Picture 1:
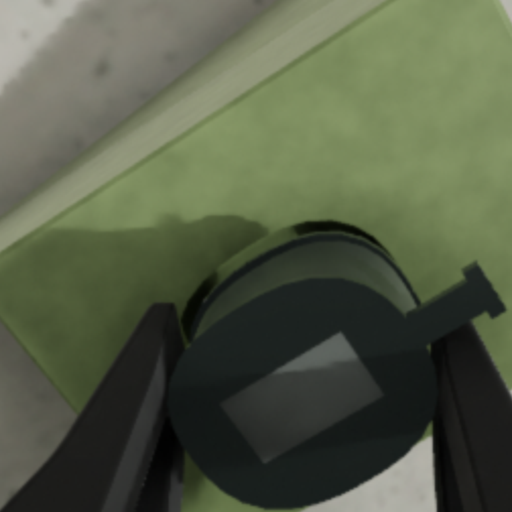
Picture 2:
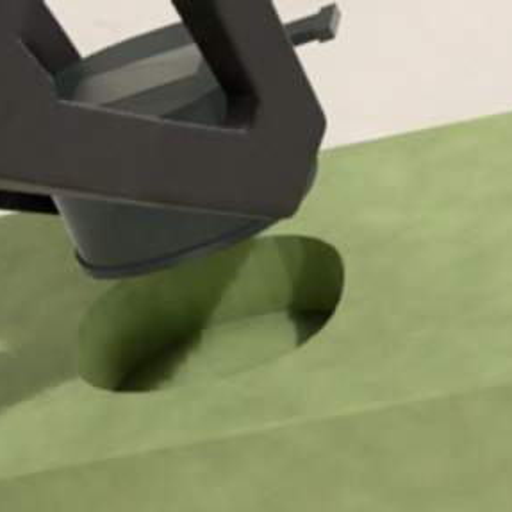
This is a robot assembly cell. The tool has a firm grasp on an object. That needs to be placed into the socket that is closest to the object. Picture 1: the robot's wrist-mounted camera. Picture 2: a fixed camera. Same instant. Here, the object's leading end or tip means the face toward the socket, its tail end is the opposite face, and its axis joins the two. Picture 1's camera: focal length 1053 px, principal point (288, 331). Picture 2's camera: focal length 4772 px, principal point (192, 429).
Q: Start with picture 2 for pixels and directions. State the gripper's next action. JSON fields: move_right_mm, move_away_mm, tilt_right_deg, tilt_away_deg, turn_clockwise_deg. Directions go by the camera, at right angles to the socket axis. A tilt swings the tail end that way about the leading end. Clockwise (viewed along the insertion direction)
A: {"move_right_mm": -3.5, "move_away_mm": -2.7, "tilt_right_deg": 4, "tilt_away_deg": -7, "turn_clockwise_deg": 0}
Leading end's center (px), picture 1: (307, 338)
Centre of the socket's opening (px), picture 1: (299, 332)
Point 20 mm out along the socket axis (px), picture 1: (311, 388)
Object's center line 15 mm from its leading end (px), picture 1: (303, 381)
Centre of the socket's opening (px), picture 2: (208, 312)
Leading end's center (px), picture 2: (198, 212)
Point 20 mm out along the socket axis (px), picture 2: (160, 186)
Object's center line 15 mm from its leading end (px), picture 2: (153, 113)
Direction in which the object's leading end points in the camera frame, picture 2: [0.39, 0.82, 0.43]
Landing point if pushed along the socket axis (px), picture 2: (229, 293)
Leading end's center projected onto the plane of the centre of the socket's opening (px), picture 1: (299, 305)

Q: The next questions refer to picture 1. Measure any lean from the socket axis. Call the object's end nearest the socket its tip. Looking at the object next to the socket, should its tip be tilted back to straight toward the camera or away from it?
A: Its tip should be tilted back toward the camera.

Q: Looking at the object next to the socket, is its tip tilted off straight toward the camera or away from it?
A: Its tip is tilted off away from the camera.
